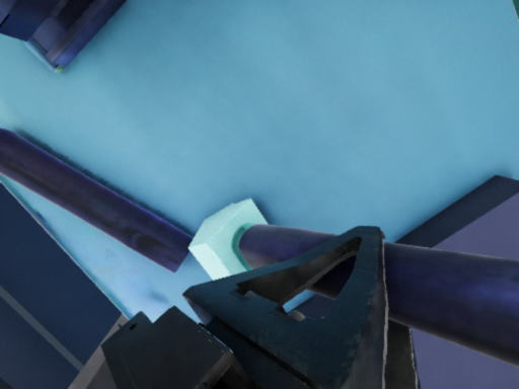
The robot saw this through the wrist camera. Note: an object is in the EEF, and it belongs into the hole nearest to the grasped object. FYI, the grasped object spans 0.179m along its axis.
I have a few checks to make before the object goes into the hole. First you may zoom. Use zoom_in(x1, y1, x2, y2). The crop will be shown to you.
zoom_in(160, 119, 430, 389)
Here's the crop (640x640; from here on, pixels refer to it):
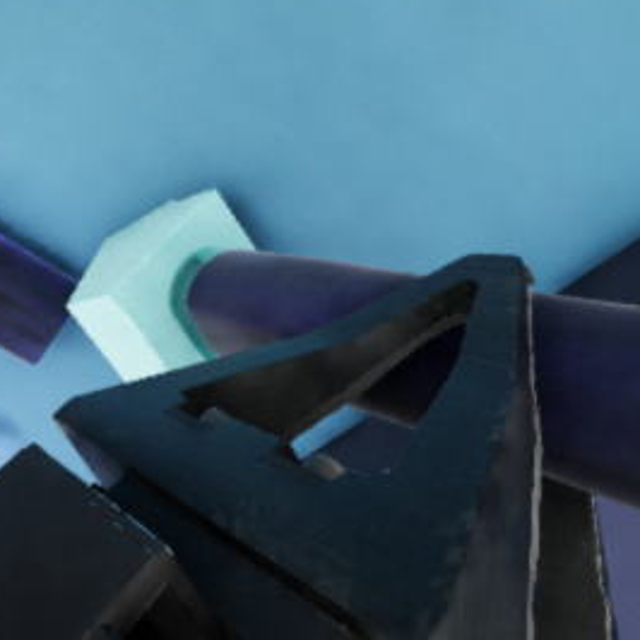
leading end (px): [229, 302]
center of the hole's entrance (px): [217, 305]
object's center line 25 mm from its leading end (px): [282, 316]
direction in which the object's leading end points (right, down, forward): [-0.59, 0.01, 0.81]
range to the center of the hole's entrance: 20.2 cm
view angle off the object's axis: 37°
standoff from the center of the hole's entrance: 5.8 mm
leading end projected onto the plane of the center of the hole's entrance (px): [217, 305]
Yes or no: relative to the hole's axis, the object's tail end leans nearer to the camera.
yes
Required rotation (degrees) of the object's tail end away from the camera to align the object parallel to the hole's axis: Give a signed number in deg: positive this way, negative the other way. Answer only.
9
